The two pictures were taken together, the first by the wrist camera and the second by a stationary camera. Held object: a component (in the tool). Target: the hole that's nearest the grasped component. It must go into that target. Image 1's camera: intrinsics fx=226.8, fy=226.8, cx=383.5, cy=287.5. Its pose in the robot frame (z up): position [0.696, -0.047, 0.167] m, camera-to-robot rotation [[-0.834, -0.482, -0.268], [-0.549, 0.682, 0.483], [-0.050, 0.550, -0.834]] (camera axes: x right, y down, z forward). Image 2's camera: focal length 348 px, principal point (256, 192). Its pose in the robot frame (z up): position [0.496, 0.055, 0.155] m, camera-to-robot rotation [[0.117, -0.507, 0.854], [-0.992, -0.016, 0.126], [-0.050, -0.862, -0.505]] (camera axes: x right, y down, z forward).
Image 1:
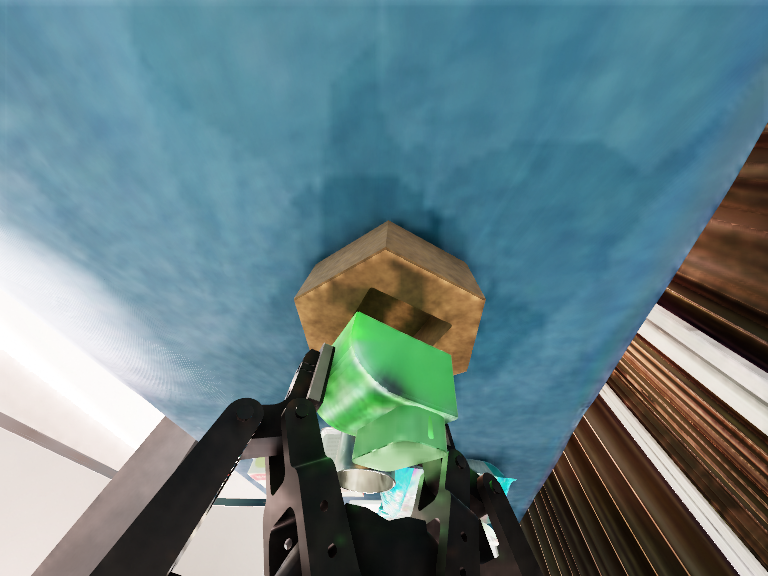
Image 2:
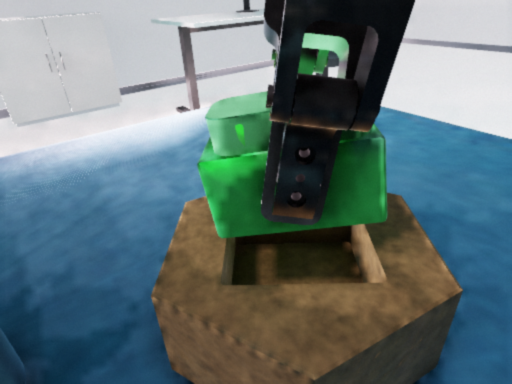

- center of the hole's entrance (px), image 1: (388, 339)
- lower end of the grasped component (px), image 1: (378, 359)
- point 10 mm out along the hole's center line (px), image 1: (388, 349)
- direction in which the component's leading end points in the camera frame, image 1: [0.11, -0.64, 0.76]
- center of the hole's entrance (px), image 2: (296, 236)
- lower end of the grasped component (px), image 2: (297, 190)
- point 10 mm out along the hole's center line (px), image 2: (297, 219)
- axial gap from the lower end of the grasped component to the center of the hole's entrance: 22 mm
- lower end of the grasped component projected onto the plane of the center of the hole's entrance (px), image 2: (296, 228)
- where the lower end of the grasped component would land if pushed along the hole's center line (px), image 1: (380, 335)

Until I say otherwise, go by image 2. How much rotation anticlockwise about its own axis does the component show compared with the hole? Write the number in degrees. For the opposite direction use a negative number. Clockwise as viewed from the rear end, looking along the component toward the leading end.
-3

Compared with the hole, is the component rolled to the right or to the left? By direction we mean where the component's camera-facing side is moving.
left

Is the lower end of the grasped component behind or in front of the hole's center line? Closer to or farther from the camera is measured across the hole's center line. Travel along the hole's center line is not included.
behind

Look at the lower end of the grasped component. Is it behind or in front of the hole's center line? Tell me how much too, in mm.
behind, 7 mm

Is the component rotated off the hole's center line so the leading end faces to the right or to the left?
right

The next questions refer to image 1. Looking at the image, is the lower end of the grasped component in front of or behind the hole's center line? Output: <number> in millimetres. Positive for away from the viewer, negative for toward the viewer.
-3

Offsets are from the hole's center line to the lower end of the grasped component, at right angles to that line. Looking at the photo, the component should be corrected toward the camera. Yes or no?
No
